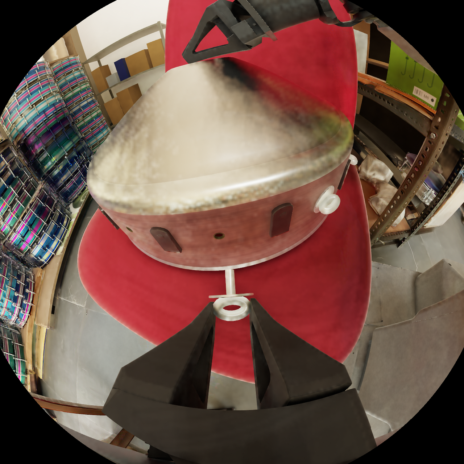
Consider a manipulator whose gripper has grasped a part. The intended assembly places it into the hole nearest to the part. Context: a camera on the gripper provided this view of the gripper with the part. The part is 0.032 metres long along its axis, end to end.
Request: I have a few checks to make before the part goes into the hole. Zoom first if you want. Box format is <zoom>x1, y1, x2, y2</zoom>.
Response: <zoom>160, 200, 290, 330</zoom>
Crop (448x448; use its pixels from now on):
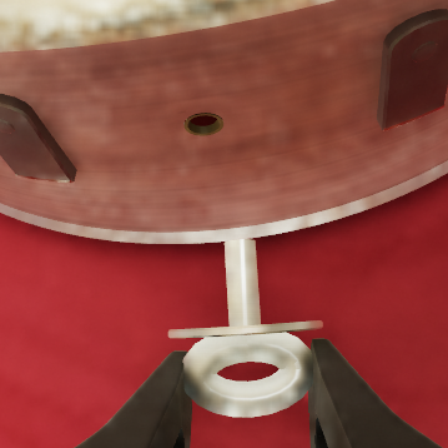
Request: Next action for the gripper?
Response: Swing the part's back end 14 degrees to the near side, pivoting on its leading end. Shift the part 5.1 mm left and 0.6 mm to the near side. Then push it straight in.
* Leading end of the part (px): (239, 241)
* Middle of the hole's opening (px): (203, 125)
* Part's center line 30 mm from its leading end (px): (250, 408)
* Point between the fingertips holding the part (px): (249, 370)
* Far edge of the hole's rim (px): (204, 133)
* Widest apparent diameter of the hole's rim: 31 px
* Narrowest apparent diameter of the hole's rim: 17 px
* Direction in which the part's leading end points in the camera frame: [-0.06, -0.94, 0.34]
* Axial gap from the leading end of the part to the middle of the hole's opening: 25.0 mm
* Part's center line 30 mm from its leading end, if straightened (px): (254, 408)
